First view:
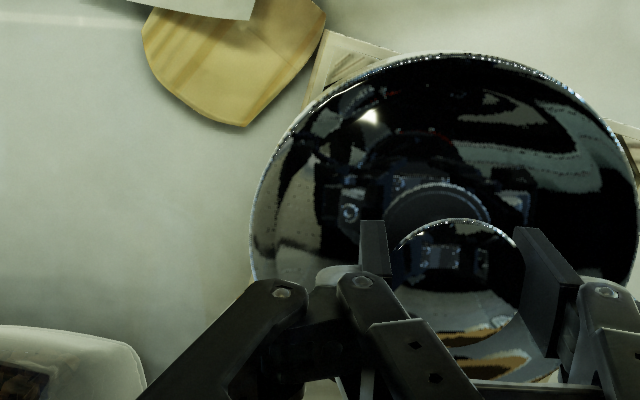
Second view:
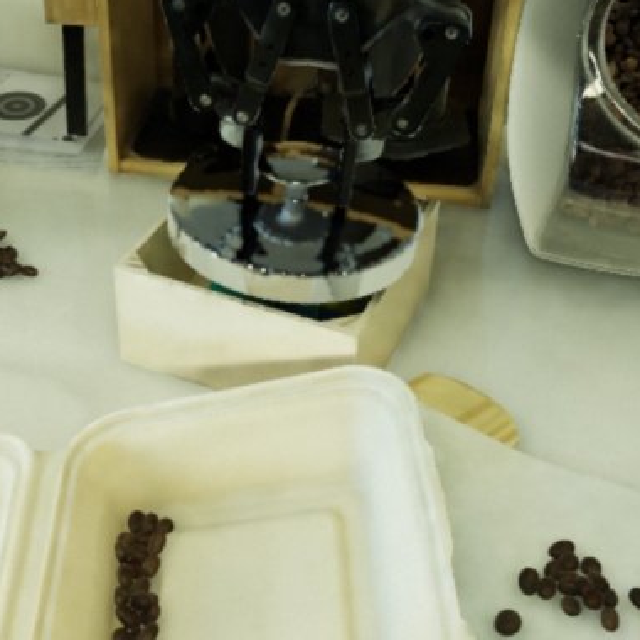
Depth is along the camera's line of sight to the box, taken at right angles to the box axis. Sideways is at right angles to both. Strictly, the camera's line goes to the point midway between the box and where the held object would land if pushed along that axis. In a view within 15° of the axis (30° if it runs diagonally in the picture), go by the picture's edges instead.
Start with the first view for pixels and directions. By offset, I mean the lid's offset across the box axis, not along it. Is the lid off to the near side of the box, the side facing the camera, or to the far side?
near
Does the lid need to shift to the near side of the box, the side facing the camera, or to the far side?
far
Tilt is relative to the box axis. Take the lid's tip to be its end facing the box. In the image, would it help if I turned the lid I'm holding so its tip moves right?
No
